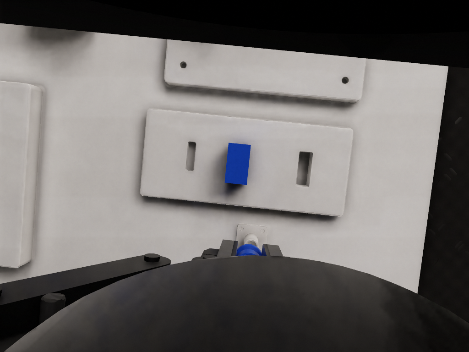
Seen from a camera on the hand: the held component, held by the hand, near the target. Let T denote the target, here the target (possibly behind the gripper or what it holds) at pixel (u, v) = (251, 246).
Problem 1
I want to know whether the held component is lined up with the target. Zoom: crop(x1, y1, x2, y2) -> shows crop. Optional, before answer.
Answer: crop(200, 200, 300, 300)
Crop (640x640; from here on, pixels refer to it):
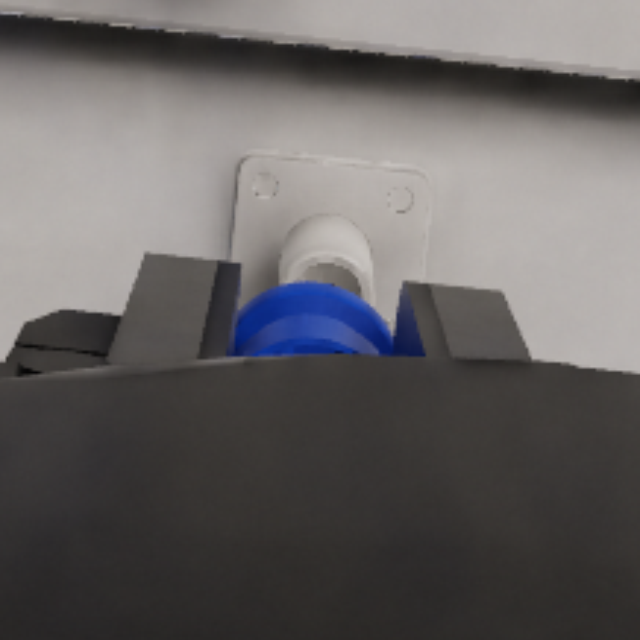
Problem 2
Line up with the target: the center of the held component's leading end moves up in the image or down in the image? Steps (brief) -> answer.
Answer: Leading end at (307, 372), target at (326, 299)
Gap along the axis ≈ 32.7 mm
Pushed straight on, it lands at (308, 267)
Its miss has a component of 31.8 px up in the image
Scale that way ≈ 11.46 px/mm
Offset = 31.8 / 11.46 = 2.8 mm
Final answer: Down
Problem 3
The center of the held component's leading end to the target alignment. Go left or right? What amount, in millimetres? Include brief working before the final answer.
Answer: Leading end at (307, 372), target at (326, 299)
Gap along the axis ≈ 32.7 mm
Pushed straight on, it lands at (308, 267)
Its miss has a component of 18.4 px left
Scale that way ≈ 11.68 px/mm
Offset = 18.4 / 11.68 = 1.6 mm
Final answer: 1.6 mm right
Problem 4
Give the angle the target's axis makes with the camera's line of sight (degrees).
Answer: 14
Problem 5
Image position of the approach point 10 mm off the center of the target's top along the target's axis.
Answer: (327, 329)
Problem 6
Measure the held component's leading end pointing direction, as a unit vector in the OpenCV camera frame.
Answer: [0.03, -0.06, 1.00]
